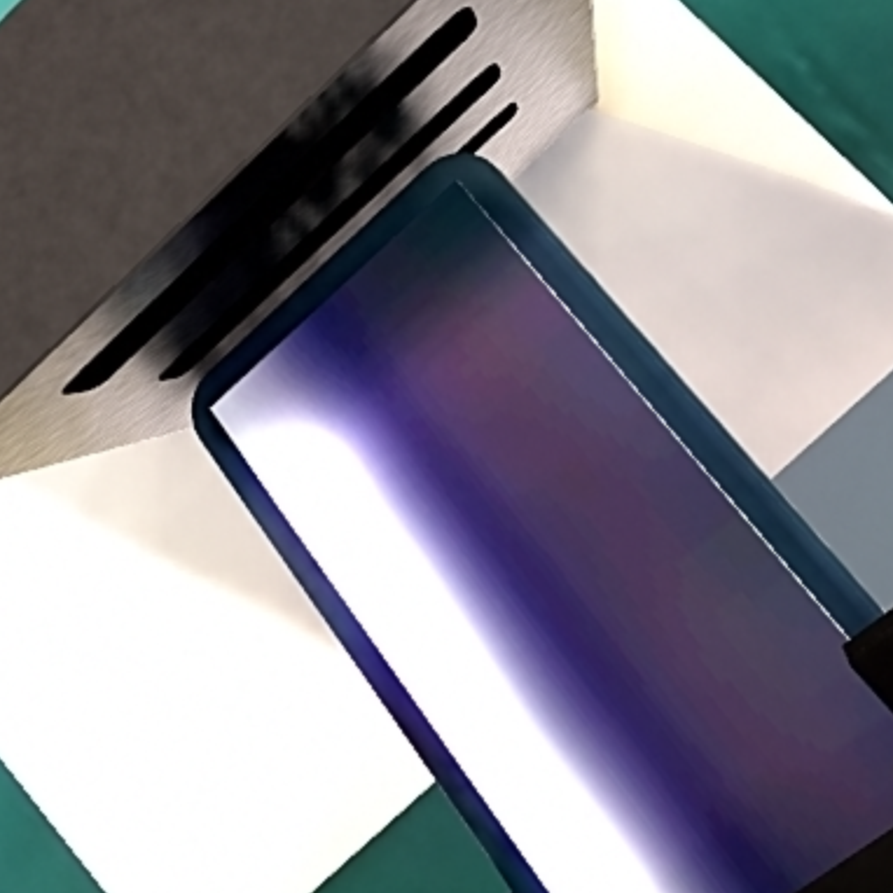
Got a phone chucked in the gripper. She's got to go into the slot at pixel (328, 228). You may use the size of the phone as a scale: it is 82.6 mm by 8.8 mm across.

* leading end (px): (318, 273)
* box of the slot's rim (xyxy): [161, 64, 501, 380]
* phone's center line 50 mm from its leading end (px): (470, 469)
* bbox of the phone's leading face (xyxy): [185, 145, 455, 388]
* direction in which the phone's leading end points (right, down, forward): [-0.62, -0.75, 0.24]
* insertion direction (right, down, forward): [-0.66, -0.74, 0.13]
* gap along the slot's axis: 1.2 mm
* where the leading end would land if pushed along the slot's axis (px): (314, 268)
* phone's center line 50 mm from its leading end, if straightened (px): (480, 461)
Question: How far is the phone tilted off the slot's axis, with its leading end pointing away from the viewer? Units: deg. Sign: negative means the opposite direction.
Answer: 7
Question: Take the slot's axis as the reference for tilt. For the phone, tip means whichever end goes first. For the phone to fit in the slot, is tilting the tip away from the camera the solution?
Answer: No
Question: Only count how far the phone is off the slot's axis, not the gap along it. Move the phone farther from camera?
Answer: No
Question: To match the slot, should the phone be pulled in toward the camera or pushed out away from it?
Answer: Pulled in
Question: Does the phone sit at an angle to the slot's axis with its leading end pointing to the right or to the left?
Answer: right
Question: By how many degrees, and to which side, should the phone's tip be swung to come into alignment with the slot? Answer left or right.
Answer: 3 degrees, left
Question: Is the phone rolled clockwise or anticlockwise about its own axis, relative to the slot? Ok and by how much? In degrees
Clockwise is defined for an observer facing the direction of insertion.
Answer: anticlockwise, 4 degrees
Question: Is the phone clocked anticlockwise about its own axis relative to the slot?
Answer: yes
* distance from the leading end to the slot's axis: 17.8 mm
